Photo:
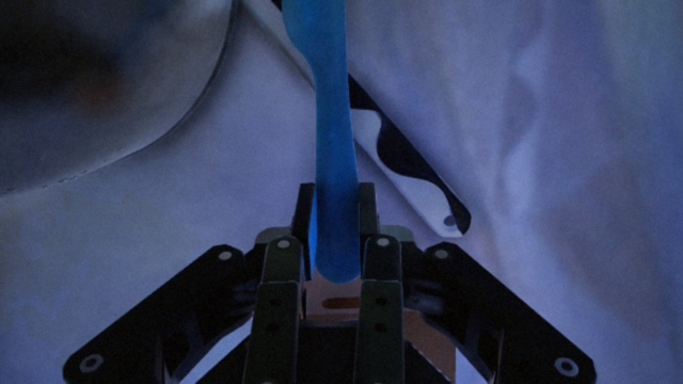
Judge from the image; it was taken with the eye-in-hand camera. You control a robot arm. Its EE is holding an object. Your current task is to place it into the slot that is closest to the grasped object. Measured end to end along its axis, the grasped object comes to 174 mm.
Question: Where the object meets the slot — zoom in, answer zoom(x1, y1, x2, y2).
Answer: zoom(190, 70, 480, 360)
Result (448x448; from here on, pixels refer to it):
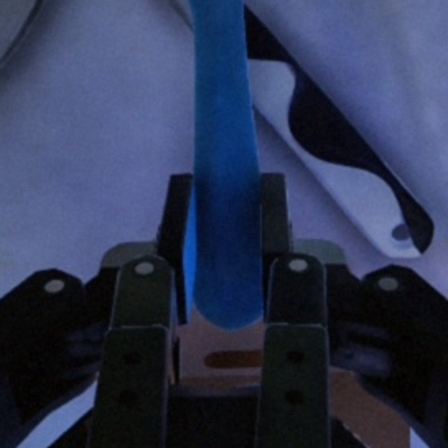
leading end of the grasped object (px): (232, 329)
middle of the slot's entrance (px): (245, 358)
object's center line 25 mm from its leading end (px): (228, 246)
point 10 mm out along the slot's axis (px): (243, 327)
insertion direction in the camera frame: [0.06, 0.96, 0.27]
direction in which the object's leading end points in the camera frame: [0.04, 0.97, 0.24]
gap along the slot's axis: 9.2 mm
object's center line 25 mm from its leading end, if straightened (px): (227, 247)

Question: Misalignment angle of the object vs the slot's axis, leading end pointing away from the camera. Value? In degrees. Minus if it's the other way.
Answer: -2.2

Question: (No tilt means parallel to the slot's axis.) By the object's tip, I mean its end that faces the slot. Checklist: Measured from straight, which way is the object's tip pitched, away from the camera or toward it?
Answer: The tip is pitched 2.2° toward the camera.

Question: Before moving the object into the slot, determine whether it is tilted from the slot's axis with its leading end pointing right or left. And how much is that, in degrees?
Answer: 1.2 degrees left

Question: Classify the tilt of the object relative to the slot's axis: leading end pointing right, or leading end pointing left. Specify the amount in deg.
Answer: 1.2 degrees left

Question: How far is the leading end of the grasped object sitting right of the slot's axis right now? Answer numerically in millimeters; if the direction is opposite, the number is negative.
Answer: -3.2

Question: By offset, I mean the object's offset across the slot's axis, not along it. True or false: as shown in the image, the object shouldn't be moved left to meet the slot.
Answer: True
